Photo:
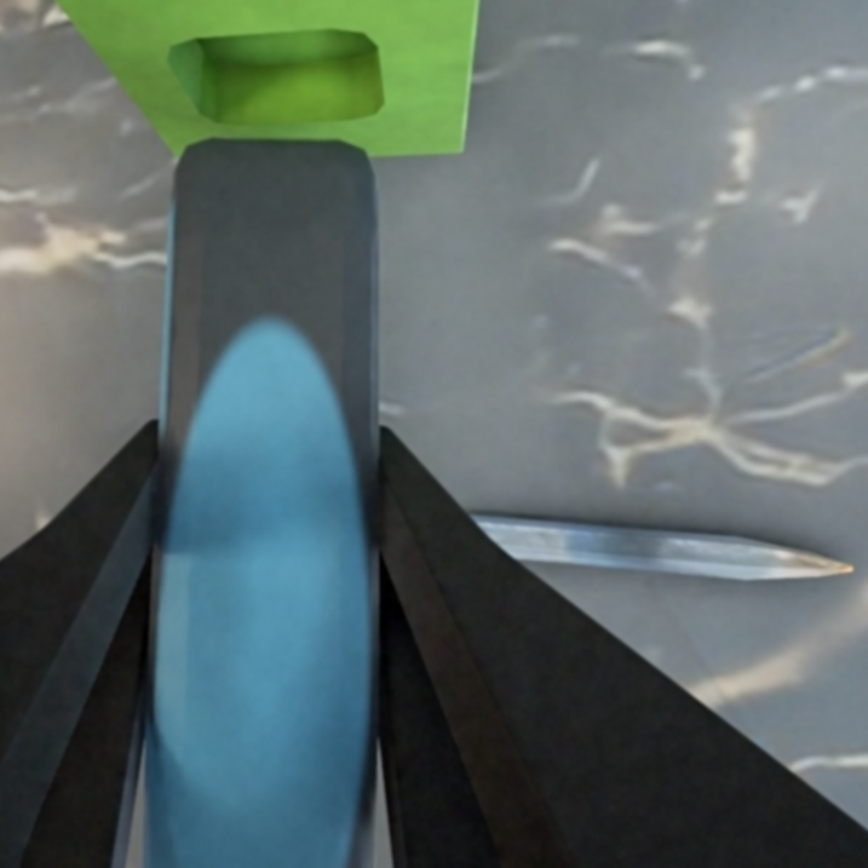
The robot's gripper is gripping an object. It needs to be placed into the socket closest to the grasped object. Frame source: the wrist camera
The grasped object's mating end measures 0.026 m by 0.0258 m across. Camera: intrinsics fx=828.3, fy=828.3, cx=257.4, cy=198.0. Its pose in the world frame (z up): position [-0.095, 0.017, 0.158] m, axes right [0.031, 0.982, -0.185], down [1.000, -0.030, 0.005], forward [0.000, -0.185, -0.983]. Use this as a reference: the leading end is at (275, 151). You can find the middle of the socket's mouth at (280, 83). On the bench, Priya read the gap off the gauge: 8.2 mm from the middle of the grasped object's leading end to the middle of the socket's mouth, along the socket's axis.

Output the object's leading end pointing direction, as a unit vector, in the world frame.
[-0.98, 0.02, -0.20]
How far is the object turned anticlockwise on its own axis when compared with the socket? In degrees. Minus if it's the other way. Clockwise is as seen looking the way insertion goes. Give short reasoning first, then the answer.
Across its leading end, its midline runs from (191, 149) to (360, 152)
Matched to the socket, that would run from (194, 152) to (361, 149)
So it's rolled about 10° clockwise
Answer: -10
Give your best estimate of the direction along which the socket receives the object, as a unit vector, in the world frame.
[-0.95, 0.00, -0.32]
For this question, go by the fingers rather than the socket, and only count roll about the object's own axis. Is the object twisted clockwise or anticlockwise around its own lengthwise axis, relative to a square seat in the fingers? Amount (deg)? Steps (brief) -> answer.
Across its leading end, its midline runs from (191, 149) to (360, 152)
Square in the fingers, that would run from (191, 148) to (360, 153)
So it's rolled about 1° anticlockwise
Answer: Anticlockwise, 1 deg
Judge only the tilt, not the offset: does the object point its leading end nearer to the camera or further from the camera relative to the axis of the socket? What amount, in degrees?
Nearer, 8 deg
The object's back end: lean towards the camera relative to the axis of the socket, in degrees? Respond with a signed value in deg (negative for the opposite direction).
-8
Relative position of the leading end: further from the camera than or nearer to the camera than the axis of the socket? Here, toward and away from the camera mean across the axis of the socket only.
Further
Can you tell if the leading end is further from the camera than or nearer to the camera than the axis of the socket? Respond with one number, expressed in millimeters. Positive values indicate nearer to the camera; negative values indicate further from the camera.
-4.1
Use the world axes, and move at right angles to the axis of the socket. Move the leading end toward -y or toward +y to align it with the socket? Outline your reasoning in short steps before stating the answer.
Move to the right ≈ 0.4 mm, along [0.06, 0.99, -0.16]
Move further from the camera ≈ -4.1 mm, along [0.32, -0.17, -0.93]
y: 0.4 × 0.99 + -4.1 × -0.17 = 1.1 mm
Answer: +y
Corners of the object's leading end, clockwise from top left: (182, 127), (369, 131), (353, 170), (198, 167)
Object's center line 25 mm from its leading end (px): (271, 337)
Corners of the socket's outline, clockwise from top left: (154, 40), (375, 25), (386, 118), (208, 127)
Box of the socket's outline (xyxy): [154, 25, 386, 127]
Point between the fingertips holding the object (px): (267, 458)
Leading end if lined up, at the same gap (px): (279, 139)
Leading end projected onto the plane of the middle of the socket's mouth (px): (277, 96)
